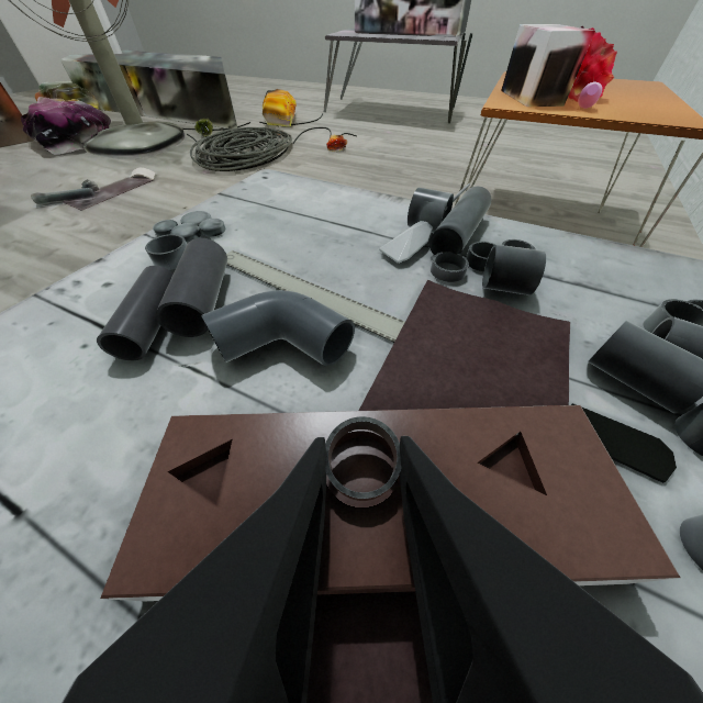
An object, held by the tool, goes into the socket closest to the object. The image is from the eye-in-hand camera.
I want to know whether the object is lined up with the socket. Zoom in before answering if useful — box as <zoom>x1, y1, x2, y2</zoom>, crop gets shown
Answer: <zoom>280, 380, 440, 540</zoom>
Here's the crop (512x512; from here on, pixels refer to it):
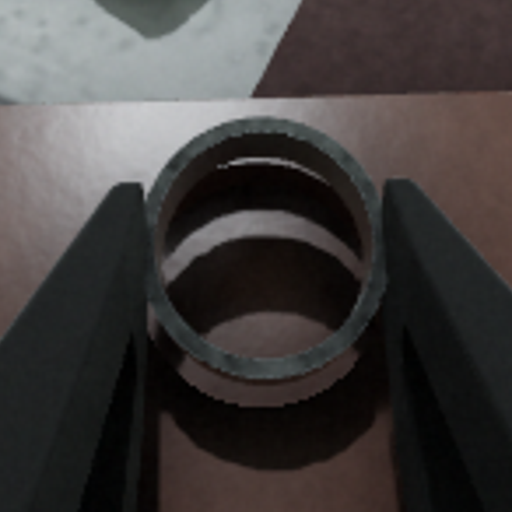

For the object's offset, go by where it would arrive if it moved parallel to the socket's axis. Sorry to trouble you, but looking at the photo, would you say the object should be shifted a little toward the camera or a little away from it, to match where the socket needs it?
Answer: toward

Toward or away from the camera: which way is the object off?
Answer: Away from the camera

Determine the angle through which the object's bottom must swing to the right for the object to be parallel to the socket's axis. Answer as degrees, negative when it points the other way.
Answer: 0

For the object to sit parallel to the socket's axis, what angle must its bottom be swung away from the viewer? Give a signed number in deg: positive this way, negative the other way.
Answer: -11
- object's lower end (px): (262, 257)
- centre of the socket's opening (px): (259, 274)
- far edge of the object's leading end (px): (269, 143)
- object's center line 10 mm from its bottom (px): (263, 241)
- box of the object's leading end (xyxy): [147, 143, 378, 385]
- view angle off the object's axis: 10°
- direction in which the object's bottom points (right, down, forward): [0.02, 0.49, 0.87]
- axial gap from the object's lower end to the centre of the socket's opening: 2.9 mm
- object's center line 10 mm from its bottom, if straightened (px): (264, 223)
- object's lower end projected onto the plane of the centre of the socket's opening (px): (262, 266)
